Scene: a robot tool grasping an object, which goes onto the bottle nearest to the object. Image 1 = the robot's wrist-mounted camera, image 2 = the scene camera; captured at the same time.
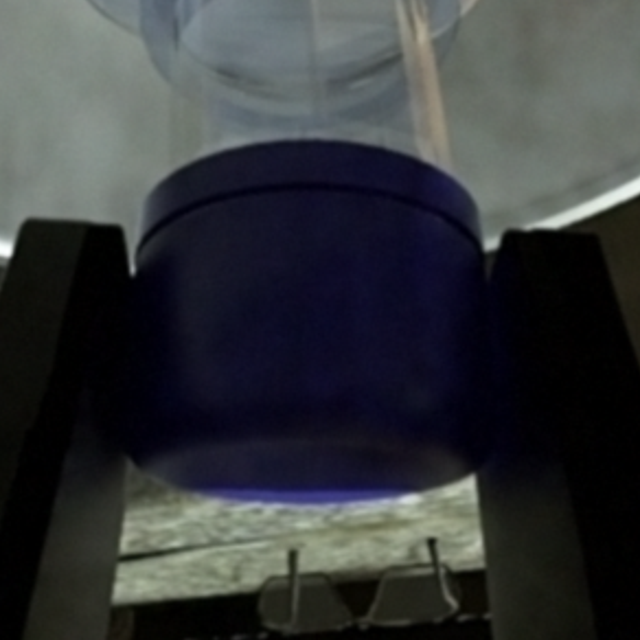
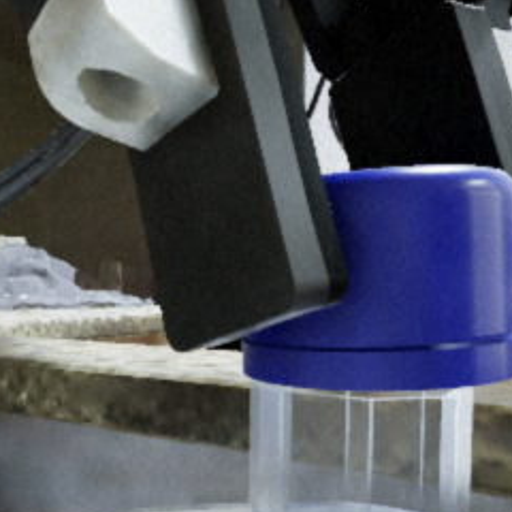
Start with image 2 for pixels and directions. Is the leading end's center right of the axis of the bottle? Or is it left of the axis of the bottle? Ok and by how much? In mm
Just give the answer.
2.1 mm right

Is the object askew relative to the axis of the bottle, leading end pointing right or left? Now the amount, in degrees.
3° right

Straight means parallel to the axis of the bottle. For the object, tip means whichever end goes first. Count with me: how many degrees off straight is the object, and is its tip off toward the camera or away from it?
2 degrees, away from the camera.

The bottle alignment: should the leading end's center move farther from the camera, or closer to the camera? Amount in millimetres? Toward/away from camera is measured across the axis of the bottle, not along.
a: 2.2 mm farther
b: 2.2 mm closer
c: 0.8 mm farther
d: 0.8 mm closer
a

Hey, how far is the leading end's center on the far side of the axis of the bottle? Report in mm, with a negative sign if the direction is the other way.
-2.2
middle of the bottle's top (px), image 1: (314, 203)
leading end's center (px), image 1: (310, 241)
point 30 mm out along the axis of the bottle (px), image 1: (339, 544)
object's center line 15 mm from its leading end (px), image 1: (310, 394)
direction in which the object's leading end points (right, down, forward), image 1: [-0.01, -0.90, 0.43]
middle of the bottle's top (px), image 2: (358, 382)
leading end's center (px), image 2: (376, 366)
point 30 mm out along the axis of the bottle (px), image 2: (362, 135)
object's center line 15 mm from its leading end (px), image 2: (372, 240)
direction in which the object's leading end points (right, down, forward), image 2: [0.06, 1.00, 0.08]
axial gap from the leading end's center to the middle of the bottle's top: 2.2 mm
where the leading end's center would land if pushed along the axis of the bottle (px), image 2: (376, 385)
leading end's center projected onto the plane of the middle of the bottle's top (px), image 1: (309, 220)

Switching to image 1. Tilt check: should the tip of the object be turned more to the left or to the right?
left

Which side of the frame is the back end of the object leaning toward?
Left
